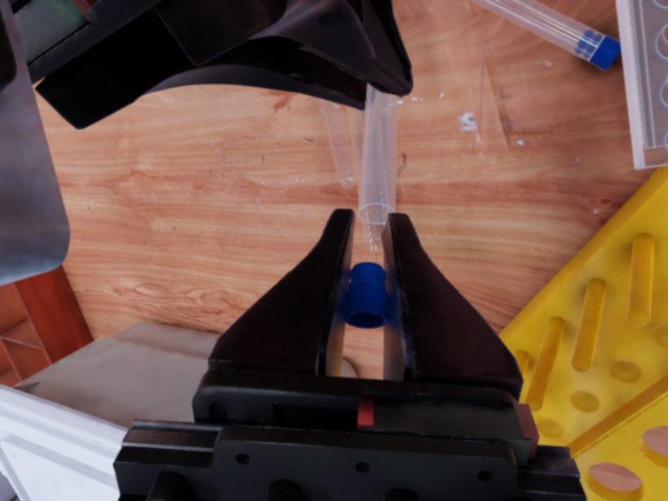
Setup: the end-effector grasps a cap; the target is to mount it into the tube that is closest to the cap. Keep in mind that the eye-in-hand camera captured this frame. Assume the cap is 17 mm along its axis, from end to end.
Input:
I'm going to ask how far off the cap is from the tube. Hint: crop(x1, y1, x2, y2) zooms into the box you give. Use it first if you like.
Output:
crop(260, 160, 470, 370)
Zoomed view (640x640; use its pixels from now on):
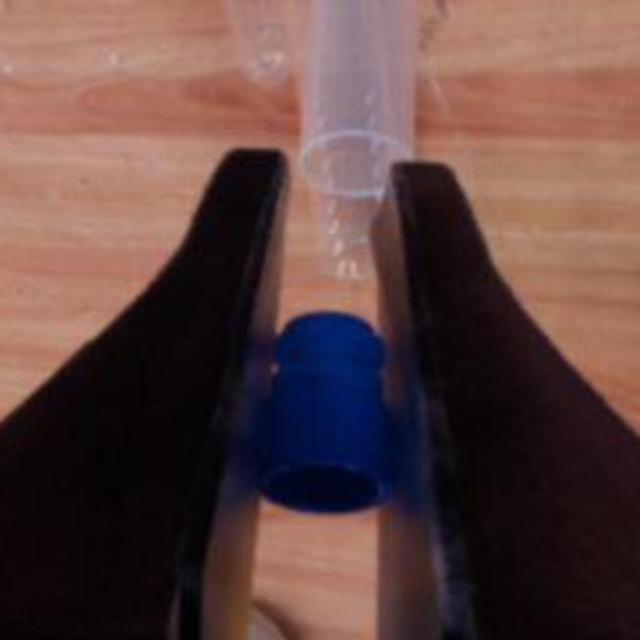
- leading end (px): [329, 333]
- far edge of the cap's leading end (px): [328, 358]
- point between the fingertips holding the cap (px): [332, 277]
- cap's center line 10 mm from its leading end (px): [325, 425]
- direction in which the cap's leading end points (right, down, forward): [0.07, -0.87, 0.49]
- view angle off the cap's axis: 62.2°
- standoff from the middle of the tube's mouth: 2.0 cm
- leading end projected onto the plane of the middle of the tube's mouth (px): [337, 163]

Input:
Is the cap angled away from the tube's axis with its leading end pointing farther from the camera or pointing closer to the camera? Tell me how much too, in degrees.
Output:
0.8° farther

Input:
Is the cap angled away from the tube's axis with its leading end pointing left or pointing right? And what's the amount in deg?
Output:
0.6° left

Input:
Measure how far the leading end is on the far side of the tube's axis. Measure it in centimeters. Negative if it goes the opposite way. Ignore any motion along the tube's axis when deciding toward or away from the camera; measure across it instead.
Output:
0.0

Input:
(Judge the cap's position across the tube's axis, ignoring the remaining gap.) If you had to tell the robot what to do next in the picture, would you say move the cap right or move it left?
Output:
I'd say move it right.
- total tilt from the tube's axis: 1.0°
